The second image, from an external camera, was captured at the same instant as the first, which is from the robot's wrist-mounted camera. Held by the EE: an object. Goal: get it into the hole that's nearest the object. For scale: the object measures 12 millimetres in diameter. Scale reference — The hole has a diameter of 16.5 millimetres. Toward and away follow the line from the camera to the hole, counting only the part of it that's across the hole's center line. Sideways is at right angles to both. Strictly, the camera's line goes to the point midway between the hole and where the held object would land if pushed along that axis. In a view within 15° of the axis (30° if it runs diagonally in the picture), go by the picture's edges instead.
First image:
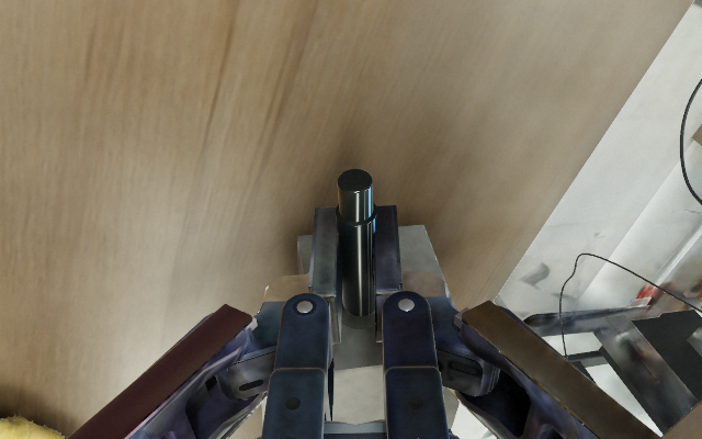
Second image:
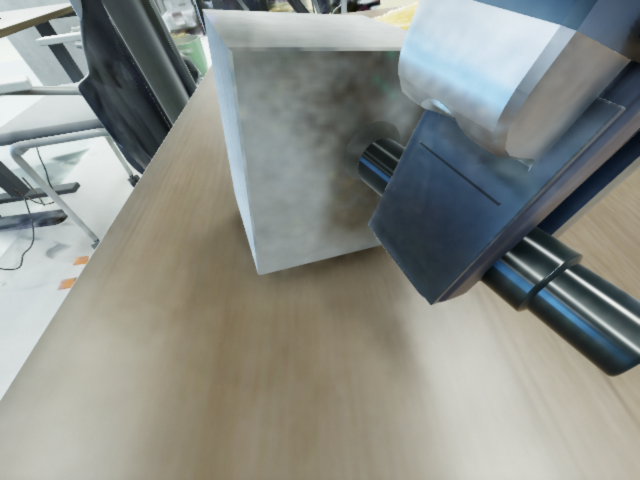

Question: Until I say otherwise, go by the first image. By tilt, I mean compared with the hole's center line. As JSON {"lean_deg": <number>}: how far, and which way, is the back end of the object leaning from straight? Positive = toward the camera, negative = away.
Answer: {"lean_deg": 5}
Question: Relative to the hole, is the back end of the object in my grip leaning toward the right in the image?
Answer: No
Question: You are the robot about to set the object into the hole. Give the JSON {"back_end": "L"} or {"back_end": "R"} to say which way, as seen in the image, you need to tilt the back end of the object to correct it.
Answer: {"back_end": "R"}
